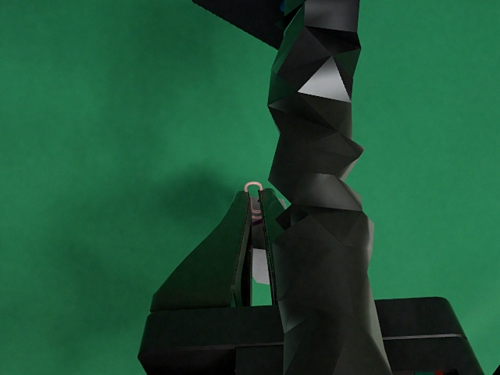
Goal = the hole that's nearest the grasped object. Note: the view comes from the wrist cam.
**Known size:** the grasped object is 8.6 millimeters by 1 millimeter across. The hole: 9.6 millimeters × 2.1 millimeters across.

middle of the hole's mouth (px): (259, 221)
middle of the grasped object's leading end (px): (258, 218)
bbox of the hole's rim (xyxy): [249, 216, 269, 226]
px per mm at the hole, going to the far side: 1.8
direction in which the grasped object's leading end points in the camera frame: [0.07, 0.58, 0.81]
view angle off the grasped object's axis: 31°

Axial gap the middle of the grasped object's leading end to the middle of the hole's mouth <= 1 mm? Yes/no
yes
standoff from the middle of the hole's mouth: 1 mm
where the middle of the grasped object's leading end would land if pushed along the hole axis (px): (258, 219)

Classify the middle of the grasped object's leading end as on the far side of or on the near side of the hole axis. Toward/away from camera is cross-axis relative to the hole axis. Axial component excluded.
far side

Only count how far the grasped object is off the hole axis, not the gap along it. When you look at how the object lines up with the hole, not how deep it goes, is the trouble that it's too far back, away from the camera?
Yes

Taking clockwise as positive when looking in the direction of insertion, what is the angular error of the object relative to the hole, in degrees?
14°

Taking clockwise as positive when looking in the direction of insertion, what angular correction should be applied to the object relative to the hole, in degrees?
-14°

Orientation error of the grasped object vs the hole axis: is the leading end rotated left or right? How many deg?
10° left

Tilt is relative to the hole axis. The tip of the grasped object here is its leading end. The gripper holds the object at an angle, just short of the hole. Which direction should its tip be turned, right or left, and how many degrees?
Right, 10 degrees

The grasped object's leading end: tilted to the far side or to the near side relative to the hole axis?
far side

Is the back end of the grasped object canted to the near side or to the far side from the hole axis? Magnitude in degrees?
8° to the near side
